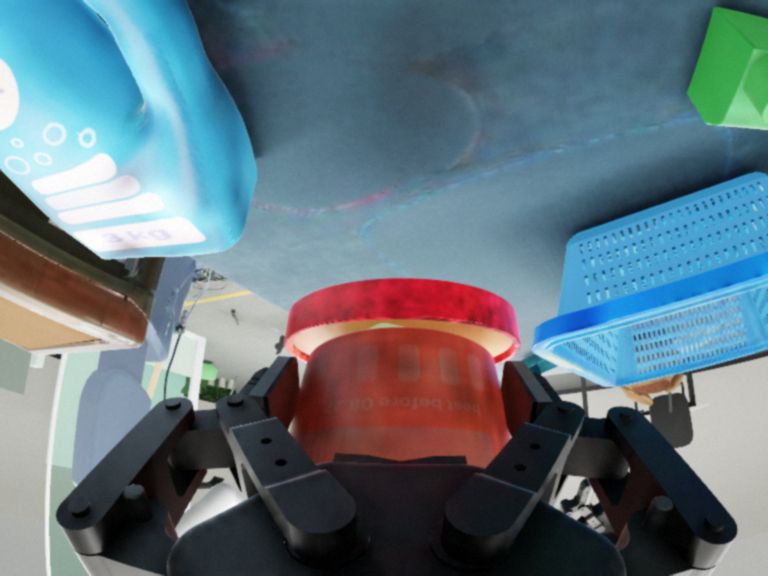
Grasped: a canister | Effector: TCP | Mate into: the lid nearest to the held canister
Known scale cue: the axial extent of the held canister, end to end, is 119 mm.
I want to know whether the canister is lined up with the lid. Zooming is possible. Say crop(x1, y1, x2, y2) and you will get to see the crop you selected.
crop(220, 106, 690, 576)
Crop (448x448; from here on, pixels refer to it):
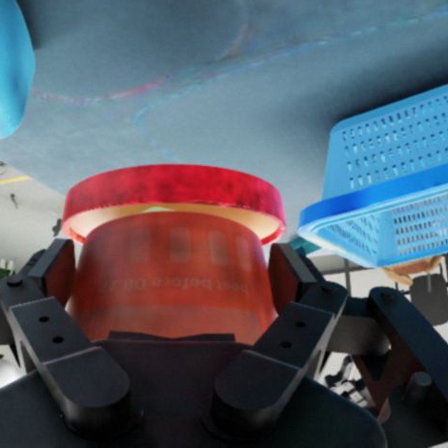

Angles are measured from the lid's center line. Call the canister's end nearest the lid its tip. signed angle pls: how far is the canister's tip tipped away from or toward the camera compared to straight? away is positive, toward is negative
+11°

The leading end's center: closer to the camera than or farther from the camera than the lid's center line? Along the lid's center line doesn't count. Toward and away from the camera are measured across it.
closer

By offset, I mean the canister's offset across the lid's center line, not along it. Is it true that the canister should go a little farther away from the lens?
Yes

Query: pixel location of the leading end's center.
(172, 252)

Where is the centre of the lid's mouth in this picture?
(173, 238)

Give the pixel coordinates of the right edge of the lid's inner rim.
(277, 237)

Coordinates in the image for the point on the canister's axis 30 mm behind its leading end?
(171, 314)

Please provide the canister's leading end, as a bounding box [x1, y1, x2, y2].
[83, 208, 261, 280]

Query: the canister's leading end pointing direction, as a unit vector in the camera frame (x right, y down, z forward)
[0.03, -0.82, 0.57]

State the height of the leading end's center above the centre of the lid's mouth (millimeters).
10.6 mm

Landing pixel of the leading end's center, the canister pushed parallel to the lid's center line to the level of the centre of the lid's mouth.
(172, 230)

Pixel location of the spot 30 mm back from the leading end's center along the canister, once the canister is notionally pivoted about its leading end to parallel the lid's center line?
(171, 316)

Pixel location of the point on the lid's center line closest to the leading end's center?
(173, 258)
